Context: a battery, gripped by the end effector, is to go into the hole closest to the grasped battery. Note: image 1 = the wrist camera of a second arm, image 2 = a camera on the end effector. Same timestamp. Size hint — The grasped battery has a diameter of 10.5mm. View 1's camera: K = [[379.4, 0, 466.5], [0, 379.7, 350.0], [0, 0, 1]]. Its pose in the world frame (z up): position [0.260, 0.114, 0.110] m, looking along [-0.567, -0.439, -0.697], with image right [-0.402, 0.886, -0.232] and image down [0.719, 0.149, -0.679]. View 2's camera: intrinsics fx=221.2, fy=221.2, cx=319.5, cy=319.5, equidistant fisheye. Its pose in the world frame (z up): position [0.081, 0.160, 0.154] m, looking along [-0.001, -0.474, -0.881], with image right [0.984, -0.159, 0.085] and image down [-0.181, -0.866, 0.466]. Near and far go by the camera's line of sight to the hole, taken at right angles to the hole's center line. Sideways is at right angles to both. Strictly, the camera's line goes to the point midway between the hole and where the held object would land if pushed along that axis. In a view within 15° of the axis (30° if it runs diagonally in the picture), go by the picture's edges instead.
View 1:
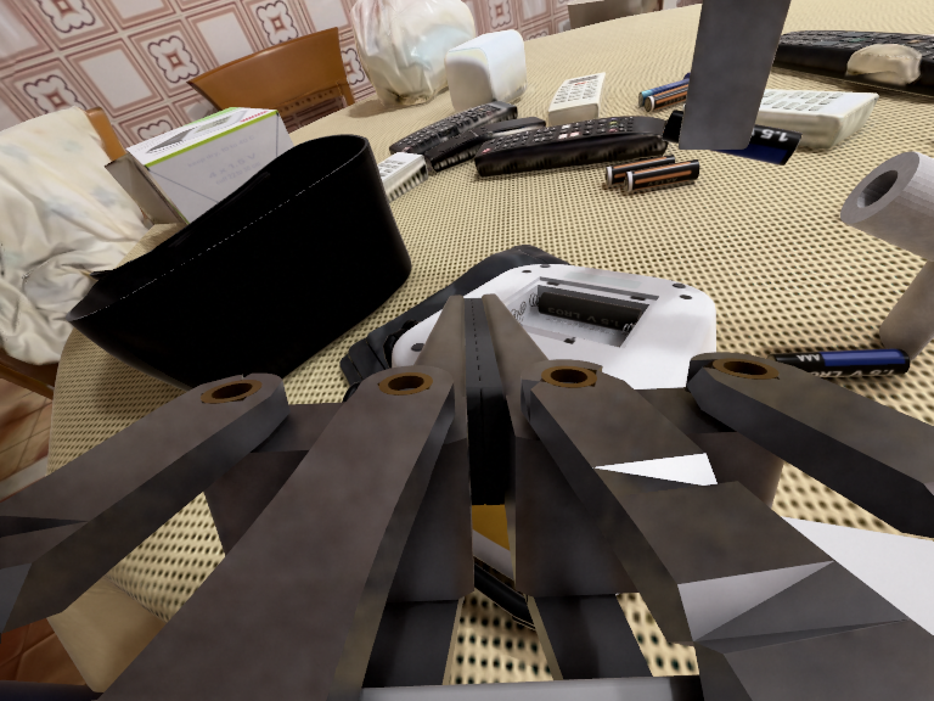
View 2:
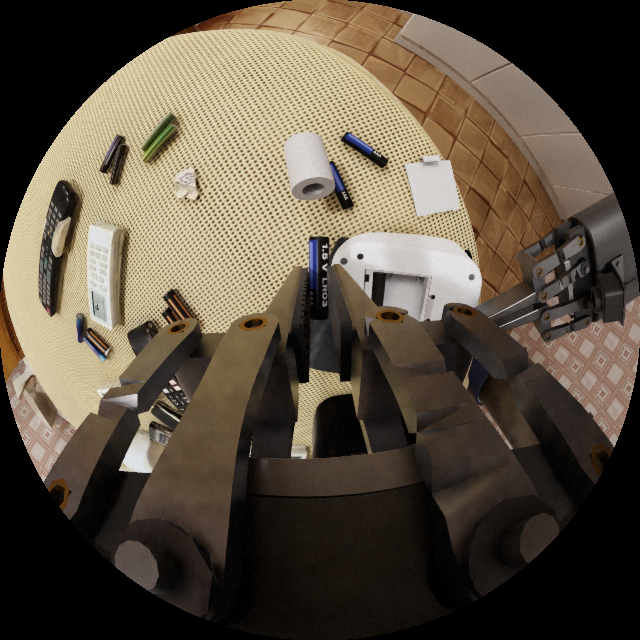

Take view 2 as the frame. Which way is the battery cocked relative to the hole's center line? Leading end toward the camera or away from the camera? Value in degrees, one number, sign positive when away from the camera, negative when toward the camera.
-13.4
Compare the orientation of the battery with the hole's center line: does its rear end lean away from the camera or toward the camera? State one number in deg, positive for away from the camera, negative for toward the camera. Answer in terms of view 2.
13.4
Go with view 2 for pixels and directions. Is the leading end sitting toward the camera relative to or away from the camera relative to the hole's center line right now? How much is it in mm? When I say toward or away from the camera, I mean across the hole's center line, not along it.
1 mm toward
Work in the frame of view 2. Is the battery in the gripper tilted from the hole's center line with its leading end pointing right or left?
Right
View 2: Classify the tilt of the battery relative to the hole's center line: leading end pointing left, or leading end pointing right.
Right
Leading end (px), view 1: [794, 150]
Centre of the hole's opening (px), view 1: [876, 189]
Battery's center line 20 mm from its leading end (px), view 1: [732, 137]
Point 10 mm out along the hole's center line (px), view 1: [848, 177]
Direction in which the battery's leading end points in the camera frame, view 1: [0.83, 0.42, -0.37]
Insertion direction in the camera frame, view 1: [0.89, 0.44, -0.07]
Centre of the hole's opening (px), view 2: [313, 189]
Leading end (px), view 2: [319, 236]
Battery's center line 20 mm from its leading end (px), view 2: [319, 274]
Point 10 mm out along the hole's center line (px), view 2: [316, 204]
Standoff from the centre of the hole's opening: 30 mm
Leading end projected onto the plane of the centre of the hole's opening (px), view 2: [309, 189]
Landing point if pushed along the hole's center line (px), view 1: [876, 184]
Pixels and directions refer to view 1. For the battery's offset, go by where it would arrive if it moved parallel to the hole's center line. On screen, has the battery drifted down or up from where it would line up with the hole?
Up
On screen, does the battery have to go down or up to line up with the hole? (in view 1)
Down
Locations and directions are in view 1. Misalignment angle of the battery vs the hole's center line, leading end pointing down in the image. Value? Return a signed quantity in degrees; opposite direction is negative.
-10.6
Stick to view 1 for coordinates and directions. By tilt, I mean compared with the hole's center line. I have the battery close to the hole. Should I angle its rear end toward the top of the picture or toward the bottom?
Top
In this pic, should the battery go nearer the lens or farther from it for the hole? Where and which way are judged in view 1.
Nearer
